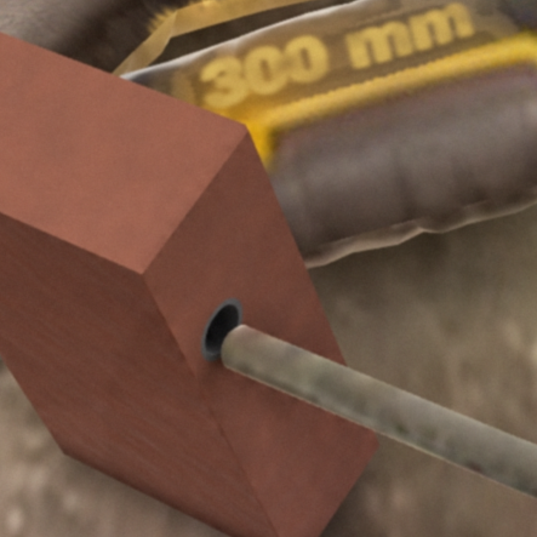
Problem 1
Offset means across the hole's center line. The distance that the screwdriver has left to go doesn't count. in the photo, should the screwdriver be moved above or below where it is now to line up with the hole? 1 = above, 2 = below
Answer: 1
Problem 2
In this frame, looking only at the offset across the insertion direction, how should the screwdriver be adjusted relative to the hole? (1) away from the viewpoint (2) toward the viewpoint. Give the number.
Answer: 1
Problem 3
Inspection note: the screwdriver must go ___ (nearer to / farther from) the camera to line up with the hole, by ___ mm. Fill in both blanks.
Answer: Farther from, 1.0 mm
